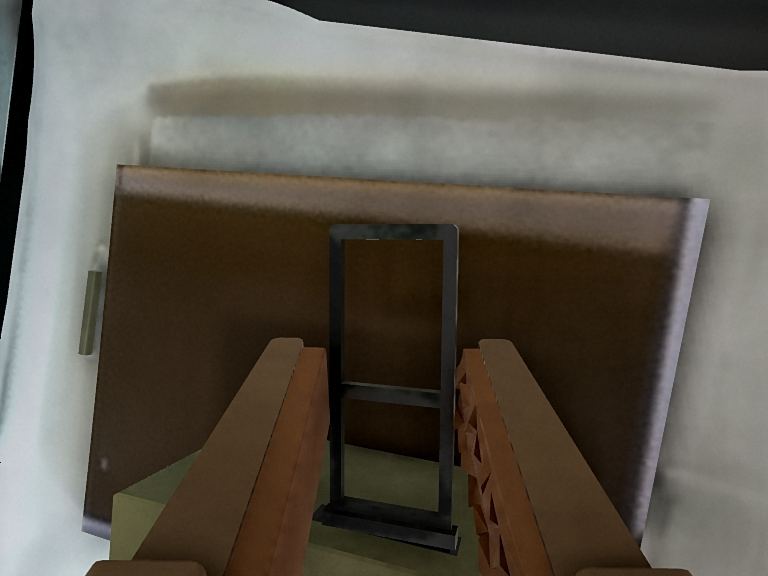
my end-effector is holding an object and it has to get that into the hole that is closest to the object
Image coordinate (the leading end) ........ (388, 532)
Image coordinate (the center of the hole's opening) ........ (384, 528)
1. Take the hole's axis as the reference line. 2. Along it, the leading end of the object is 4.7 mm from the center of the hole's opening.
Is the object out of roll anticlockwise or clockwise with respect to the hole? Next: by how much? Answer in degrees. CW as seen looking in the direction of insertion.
clockwise, 1.2°
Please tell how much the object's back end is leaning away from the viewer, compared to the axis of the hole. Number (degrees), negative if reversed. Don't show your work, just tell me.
-3.1
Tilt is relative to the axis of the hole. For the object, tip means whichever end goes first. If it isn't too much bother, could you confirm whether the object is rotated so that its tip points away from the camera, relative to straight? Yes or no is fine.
Yes
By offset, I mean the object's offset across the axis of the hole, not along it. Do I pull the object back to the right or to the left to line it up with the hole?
left
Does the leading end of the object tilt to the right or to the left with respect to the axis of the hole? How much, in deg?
right, 4.6°
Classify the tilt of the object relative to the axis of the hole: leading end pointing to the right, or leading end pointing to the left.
right
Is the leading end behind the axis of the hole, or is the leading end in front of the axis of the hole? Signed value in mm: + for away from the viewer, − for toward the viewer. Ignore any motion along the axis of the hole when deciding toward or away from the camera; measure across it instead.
-9.5
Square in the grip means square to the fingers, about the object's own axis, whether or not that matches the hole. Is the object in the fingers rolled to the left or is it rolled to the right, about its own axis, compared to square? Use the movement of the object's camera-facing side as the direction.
left
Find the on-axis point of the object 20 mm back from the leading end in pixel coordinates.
(389, 391)
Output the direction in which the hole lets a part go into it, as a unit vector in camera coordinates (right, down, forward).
[-0.09, 0.99, 0.04]
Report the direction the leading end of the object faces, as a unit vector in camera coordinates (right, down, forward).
[-0.01, 1.00, 0.09]
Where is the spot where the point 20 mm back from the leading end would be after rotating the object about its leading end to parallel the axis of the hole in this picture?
(401, 390)
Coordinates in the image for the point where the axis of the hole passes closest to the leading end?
(387, 499)
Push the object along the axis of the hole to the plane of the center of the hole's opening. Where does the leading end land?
(385, 564)
